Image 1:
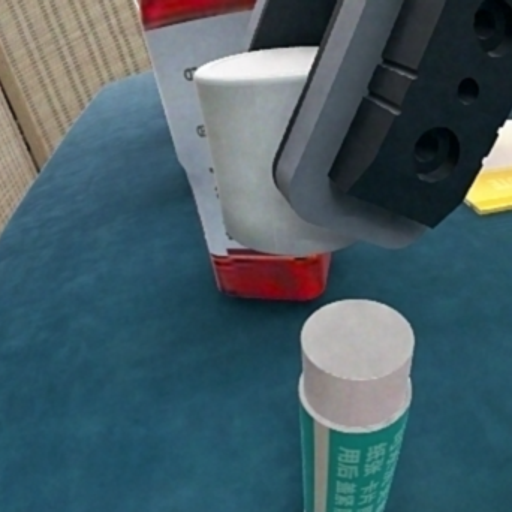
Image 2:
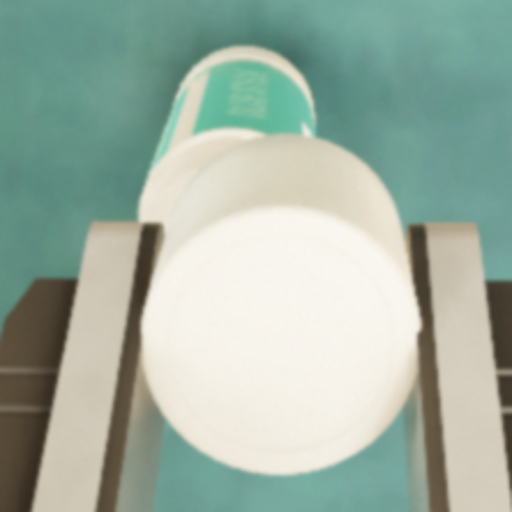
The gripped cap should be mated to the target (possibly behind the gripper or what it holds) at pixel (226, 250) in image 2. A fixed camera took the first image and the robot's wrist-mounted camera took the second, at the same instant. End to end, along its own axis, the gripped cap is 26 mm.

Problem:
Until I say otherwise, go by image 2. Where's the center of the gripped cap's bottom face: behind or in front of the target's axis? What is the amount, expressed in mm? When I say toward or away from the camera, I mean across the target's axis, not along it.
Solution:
7.8 mm in front

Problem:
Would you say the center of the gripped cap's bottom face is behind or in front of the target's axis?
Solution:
In front

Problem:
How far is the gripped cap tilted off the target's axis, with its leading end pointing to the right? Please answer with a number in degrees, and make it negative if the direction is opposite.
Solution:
+0.4

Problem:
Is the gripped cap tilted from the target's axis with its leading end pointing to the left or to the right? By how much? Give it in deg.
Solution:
0.4° right

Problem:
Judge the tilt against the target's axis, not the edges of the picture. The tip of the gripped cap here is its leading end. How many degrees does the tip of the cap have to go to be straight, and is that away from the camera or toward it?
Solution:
2.4°, away from the camera

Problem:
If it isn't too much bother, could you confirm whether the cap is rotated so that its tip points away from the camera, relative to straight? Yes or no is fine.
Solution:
No

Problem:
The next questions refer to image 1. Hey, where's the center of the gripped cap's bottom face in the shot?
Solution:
(298, 215)

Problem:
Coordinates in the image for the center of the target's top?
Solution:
(357, 335)

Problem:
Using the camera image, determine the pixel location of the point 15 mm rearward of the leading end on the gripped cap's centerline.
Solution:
(289, 129)

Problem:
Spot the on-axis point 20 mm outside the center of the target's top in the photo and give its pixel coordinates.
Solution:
(357, 243)

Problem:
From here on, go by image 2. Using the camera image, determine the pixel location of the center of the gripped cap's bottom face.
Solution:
(285, 248)

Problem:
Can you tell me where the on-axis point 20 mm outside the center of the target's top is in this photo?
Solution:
(219, 304)

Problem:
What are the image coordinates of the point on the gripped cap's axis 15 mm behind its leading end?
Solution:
(282, 299)

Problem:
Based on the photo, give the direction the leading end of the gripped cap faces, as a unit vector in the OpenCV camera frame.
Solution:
[-0.03, -0.12, 0.99]

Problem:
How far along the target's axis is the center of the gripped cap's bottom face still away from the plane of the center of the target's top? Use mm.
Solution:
23.5 mm

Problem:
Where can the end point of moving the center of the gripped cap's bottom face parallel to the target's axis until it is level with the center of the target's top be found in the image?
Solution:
(285, 192)

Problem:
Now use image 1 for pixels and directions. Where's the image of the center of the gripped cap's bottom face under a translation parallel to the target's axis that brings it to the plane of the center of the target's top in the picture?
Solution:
(309, 321)

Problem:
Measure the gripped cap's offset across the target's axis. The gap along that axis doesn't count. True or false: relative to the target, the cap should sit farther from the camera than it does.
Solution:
False

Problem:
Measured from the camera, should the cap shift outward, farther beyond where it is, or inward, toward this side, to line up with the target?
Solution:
Inward

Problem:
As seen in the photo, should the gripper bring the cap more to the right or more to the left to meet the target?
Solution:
It should bring it more to the right.

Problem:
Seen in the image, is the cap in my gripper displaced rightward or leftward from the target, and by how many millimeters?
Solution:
Leftward, 9.3 mm
